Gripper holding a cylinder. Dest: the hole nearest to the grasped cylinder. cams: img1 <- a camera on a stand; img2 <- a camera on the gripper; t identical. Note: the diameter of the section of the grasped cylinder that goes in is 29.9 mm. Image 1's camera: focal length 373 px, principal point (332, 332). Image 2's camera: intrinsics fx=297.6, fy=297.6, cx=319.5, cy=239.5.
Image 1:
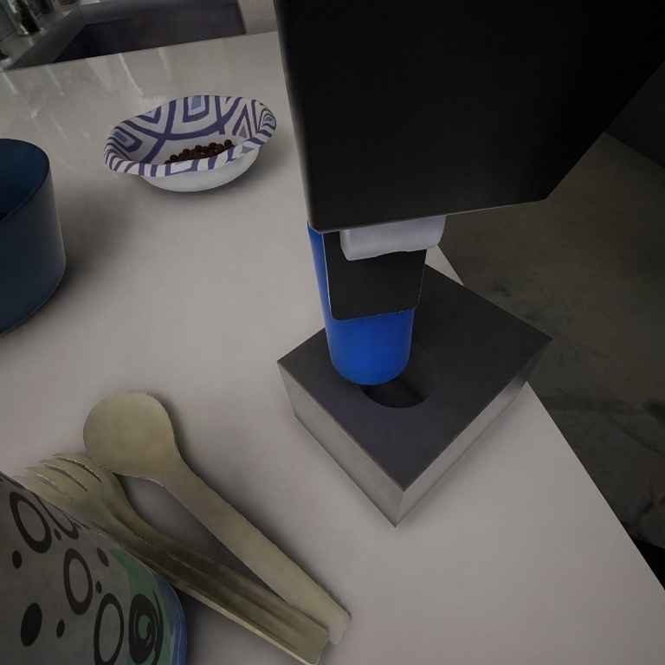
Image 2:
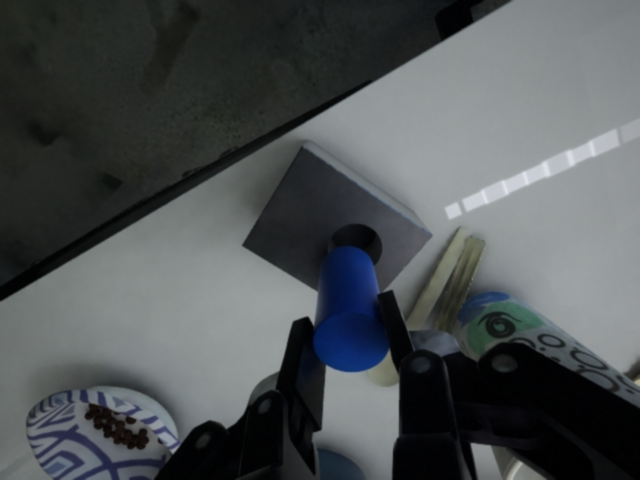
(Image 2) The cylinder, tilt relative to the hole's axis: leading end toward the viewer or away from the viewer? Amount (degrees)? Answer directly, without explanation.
toward, 1°
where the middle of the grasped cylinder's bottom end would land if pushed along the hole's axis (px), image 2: (346, 266)
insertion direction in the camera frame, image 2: [0.07, -0.37, 0.93]
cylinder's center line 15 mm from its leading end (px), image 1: (368, 326)
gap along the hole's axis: 3.6 mm
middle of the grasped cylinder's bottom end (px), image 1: (369, 351)
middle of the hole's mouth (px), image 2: (354, 249)
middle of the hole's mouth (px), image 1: (396, 371)
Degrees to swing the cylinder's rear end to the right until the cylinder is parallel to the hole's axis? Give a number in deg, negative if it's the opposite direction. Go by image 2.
0
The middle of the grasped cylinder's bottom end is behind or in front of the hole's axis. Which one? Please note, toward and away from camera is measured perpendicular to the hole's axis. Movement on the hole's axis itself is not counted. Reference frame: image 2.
behind
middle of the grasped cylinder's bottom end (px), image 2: (347, 269)
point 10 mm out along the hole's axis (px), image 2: (355, 256)
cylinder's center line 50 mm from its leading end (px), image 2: (349, 328)
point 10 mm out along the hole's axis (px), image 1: (397, 355)
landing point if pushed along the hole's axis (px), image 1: (369, 357)
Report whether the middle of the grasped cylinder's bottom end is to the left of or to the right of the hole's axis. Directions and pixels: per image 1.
left
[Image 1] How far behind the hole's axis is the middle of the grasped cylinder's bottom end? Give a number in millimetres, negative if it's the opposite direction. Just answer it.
5.7
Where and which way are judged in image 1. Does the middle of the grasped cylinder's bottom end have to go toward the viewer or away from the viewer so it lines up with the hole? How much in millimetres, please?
toward, 5.7 mm
